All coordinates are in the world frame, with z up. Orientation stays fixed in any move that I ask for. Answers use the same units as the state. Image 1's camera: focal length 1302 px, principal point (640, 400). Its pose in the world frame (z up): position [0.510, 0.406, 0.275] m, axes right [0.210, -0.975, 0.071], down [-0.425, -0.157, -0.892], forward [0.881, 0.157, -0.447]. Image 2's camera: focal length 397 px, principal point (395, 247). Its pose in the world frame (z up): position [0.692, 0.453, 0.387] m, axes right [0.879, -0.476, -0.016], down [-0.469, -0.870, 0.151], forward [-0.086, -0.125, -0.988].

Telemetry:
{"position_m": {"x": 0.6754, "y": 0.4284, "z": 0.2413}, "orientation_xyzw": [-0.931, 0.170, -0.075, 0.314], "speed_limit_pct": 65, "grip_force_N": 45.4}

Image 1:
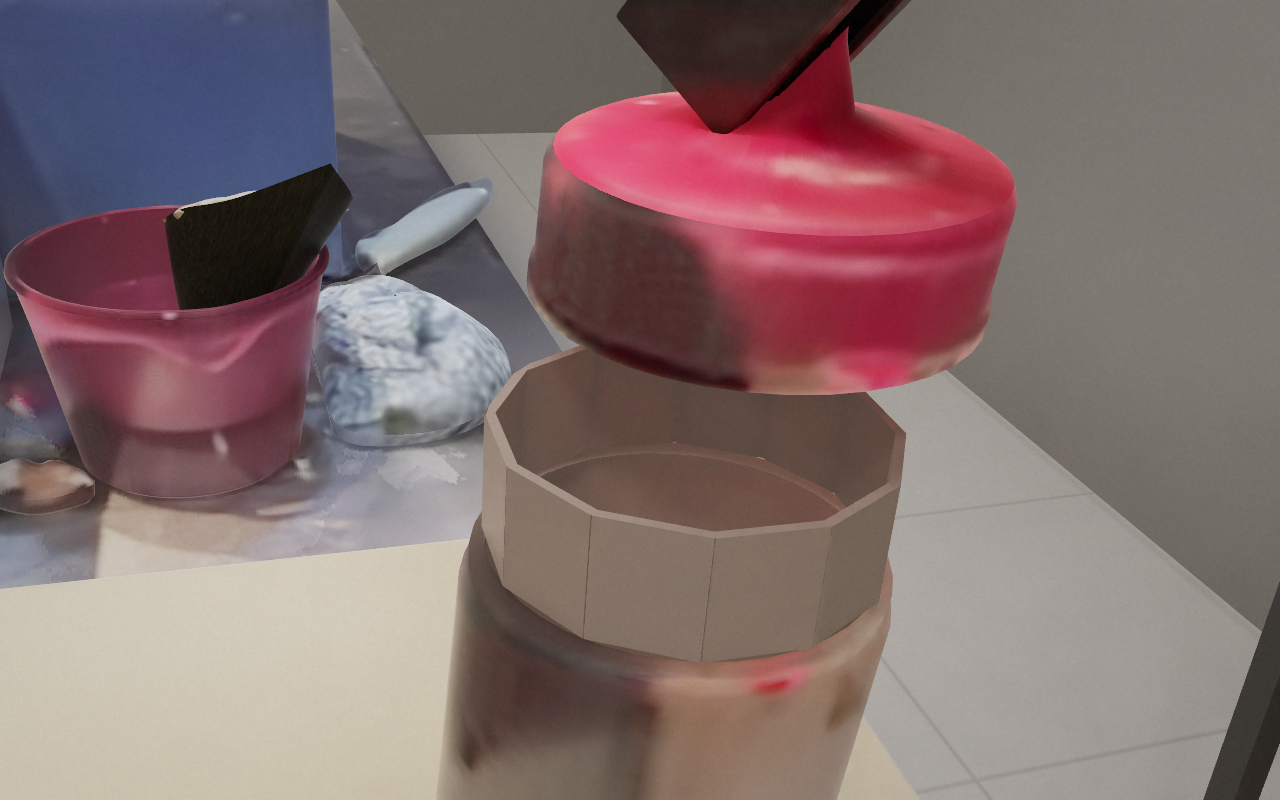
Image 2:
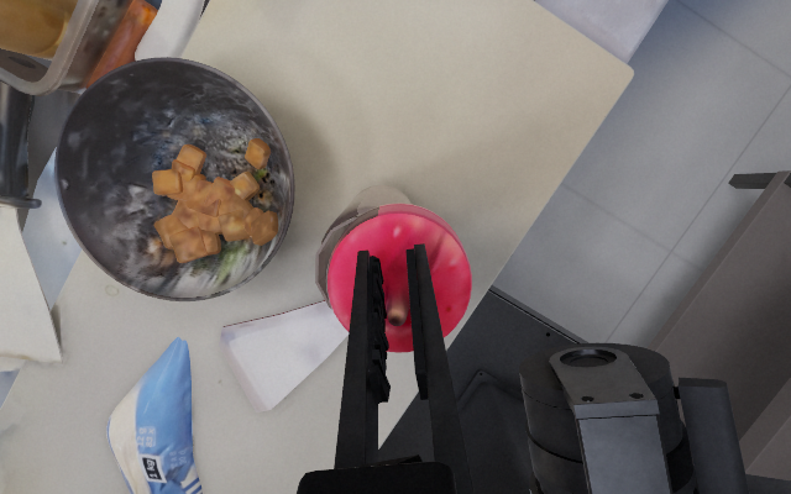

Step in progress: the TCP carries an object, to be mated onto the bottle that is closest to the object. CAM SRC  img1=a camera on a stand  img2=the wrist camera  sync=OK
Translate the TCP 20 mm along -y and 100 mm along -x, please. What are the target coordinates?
{"x": 0.5754, "y": 0.4084, "z": 0.2413}
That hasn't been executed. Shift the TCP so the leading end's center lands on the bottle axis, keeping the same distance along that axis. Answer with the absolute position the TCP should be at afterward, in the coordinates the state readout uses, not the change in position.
{"x": 0.6614, "y": 0.4325, "z": 0.2413}
